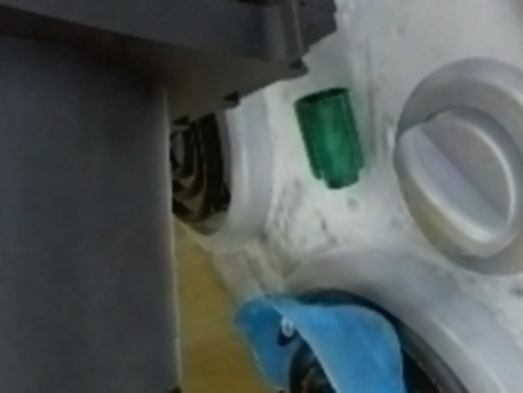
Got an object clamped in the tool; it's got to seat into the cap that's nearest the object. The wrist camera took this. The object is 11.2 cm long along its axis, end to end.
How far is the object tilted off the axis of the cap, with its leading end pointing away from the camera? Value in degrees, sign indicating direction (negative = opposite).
-8
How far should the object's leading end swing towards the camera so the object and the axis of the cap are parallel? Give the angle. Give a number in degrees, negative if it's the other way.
-8
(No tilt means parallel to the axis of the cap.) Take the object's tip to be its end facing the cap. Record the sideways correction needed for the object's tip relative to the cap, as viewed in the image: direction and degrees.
Left, 12°
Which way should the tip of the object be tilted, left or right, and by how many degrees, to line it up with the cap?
Left, 12 degrees
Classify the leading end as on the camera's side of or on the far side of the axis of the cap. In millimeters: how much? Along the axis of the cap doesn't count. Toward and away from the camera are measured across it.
Can't tell exactly from this view: somewhere between 16.0 mm to the camera's side and 0.0 mm. A closer look or another angle would help.
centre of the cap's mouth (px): [321, 95]
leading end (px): [304, 75]
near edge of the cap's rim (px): [322, 100]
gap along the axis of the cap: 7.8 mm
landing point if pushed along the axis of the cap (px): [310, 102]
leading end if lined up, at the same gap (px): [314, 69]
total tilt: 14°
